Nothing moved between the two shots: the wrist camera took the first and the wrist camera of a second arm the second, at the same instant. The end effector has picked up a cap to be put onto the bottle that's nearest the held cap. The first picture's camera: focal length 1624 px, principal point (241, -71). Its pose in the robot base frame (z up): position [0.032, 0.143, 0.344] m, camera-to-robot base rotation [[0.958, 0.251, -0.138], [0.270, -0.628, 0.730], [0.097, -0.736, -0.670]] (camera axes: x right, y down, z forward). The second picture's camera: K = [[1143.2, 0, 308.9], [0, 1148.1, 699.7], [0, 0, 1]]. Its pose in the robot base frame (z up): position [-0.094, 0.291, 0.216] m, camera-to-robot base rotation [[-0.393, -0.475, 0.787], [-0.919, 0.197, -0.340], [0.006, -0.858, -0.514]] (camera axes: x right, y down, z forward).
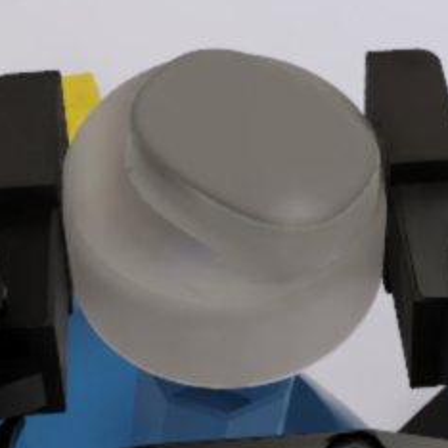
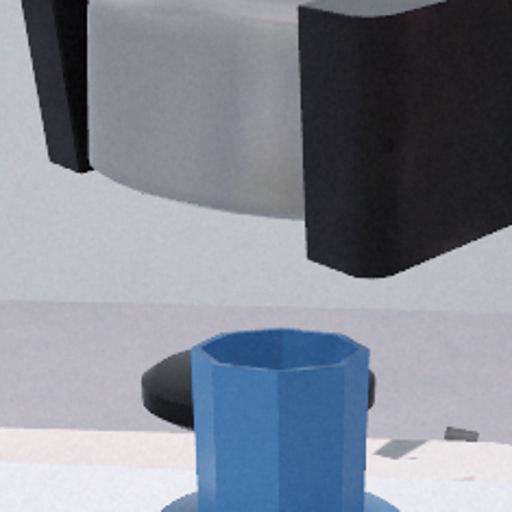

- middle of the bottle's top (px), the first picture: (220, 348)
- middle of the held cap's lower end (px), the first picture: (227, 251)
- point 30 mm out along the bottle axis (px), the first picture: (247, 181)
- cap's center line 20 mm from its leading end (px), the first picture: (222, 132)
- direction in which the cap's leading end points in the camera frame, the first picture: [0.02, 0.72, 0.69]
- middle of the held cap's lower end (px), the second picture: (270, 178)
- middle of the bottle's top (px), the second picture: (279, 348)
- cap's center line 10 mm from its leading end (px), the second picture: (278, 58)
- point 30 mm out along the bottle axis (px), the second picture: (277, 6)
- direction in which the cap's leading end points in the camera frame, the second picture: [-0.10, 0.81, 0.57]
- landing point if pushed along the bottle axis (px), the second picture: (271, 352)
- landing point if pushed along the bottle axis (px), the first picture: (214, 336)
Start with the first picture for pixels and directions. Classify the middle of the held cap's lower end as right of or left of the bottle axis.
left
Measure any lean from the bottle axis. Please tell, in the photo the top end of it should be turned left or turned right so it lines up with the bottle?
right
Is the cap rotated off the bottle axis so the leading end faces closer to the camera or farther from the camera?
farther
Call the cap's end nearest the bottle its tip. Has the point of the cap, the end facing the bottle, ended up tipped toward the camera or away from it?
Away from it
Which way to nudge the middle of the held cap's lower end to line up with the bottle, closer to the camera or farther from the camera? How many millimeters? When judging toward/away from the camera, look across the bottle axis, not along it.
closer, 1.5 mm
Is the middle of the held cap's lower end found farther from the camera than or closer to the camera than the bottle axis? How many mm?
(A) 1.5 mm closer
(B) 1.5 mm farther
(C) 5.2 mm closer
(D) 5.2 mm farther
B
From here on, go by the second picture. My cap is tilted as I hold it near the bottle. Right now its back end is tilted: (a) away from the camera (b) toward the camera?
b
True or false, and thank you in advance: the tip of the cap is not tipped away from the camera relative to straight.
False
